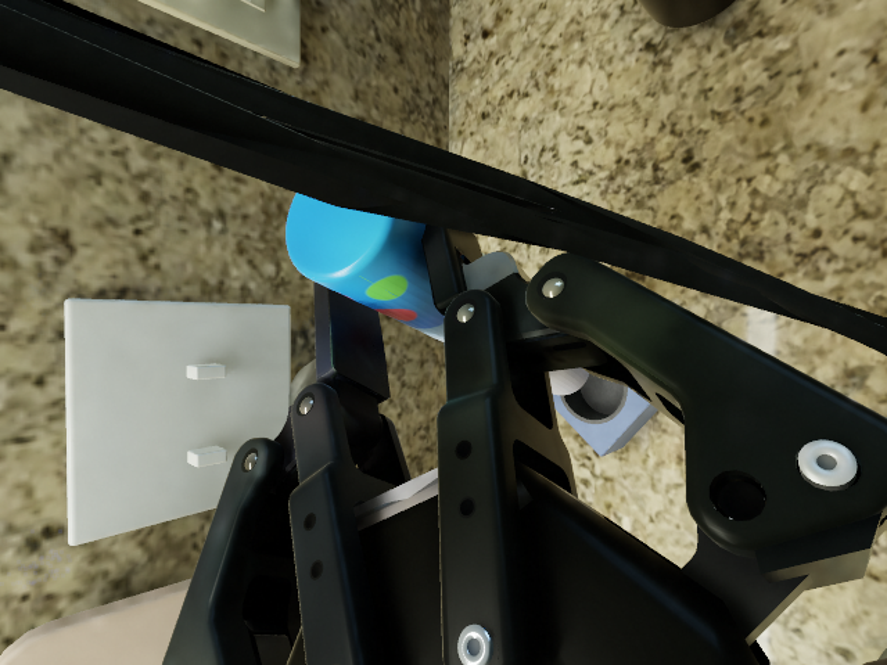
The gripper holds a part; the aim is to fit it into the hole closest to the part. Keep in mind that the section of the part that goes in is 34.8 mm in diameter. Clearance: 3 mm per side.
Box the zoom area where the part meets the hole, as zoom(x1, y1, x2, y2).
zoom(470, 240, 680, 450)
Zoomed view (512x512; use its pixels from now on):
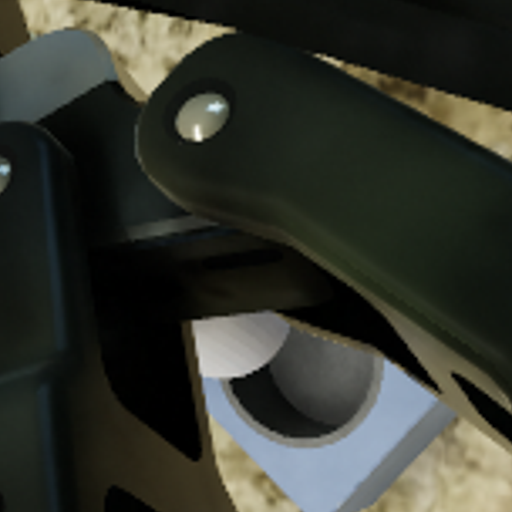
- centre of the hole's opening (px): (295, 357)
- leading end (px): (224, 311)
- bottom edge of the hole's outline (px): (311, 438)
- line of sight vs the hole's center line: 27°
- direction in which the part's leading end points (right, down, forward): [0.46, 0.22, 0.86]
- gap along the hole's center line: 9.6 mm
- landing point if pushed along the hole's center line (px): (243, 308)

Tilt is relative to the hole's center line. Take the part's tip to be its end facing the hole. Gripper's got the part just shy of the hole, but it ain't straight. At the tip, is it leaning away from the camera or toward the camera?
Away

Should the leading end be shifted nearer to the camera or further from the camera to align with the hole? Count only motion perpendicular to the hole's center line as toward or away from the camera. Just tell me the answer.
nearer

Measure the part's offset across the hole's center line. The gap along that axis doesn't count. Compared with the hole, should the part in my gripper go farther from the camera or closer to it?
It should go closer to the camera.

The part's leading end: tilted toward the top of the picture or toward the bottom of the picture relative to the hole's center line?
down

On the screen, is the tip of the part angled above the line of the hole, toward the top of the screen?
No
